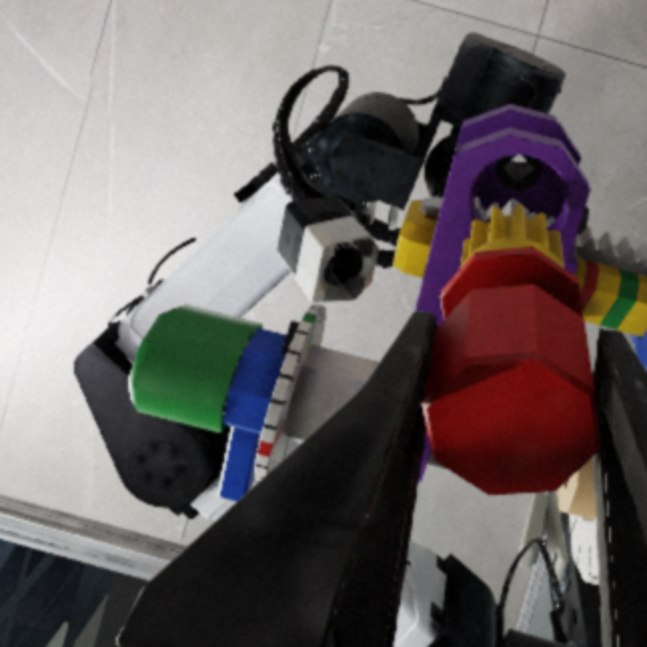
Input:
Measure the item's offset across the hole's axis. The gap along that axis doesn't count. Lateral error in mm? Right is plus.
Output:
-2 mm
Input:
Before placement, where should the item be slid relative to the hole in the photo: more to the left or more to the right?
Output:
It should be slid more to the right.
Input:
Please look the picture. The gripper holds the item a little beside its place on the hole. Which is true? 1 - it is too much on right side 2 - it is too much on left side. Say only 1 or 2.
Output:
2
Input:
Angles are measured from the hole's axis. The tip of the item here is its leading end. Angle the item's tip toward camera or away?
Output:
away
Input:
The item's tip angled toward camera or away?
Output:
toward
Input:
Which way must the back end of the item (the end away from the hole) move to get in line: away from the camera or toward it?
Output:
Toward it
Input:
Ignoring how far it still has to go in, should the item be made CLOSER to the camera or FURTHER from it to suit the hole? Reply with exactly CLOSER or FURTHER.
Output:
CLOSER
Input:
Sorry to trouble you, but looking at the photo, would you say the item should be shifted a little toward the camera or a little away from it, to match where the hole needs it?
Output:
toward
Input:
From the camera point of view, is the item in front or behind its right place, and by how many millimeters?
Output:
Behind, 4 mm
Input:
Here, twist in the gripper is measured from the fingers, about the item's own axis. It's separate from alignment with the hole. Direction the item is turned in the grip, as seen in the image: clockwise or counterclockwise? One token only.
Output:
clockwise
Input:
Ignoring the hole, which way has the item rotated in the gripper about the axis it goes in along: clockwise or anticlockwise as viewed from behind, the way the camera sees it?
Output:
clockwise
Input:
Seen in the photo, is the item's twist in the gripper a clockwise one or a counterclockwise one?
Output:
It's a clockwise twist.
